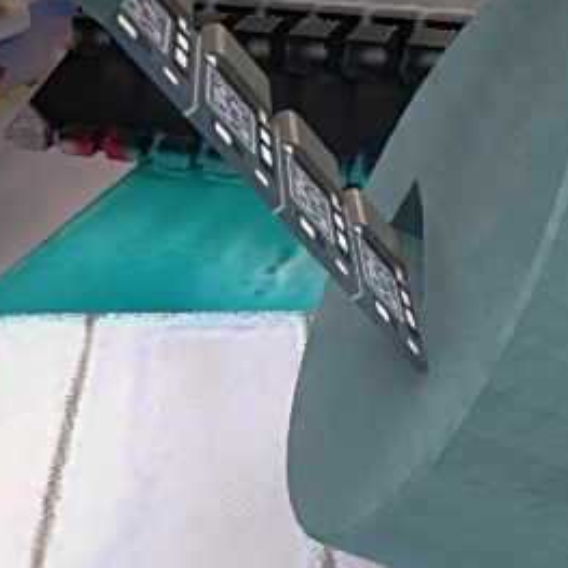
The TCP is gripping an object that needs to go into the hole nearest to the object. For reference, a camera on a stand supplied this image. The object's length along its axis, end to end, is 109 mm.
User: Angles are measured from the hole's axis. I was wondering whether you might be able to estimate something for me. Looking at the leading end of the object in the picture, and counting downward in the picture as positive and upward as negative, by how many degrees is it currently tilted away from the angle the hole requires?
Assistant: +22.0°

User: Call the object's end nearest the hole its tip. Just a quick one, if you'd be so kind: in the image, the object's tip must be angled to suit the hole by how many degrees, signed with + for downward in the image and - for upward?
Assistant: -22.0°

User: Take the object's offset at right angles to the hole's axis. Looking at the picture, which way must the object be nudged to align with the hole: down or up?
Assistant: Up

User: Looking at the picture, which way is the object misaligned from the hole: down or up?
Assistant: Down

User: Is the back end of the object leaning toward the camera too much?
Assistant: Yes

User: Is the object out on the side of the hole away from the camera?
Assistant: No
